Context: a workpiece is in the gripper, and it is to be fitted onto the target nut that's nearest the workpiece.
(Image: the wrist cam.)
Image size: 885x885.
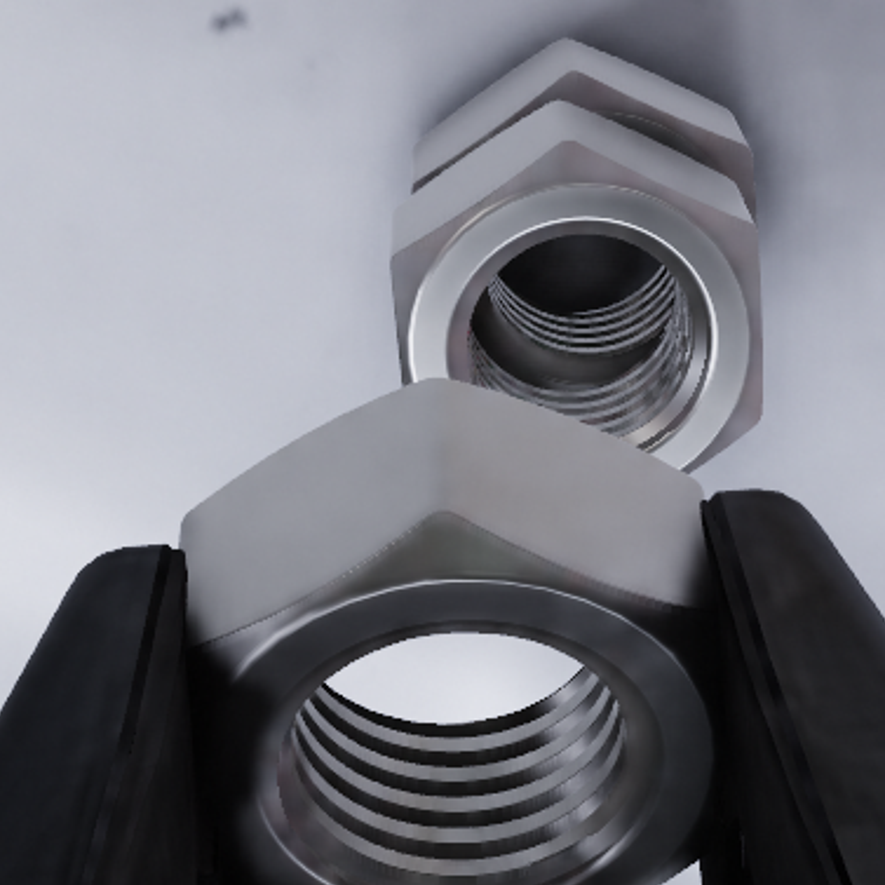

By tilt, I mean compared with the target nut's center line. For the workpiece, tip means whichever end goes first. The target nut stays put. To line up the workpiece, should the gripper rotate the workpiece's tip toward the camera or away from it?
Rotate the tip 12° away from the camera.

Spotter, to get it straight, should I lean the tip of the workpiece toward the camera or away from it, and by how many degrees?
Away from the camera, 12°

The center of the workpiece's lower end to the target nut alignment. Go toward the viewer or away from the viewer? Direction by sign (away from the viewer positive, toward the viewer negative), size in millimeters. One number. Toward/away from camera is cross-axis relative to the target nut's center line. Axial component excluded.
3
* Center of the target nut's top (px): (579,348)
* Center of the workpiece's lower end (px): (449,595)
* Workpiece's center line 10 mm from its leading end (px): (458,743)
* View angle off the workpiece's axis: 40 degrees
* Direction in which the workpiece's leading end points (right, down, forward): [-0.07, -0.62, 0.78]
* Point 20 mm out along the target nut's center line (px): (603,478)
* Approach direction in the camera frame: [-0.05, -0.45, 0.89]
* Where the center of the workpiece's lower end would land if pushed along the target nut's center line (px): (441,310)
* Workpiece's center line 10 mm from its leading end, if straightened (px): (452,704)
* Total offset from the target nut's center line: 9 mm
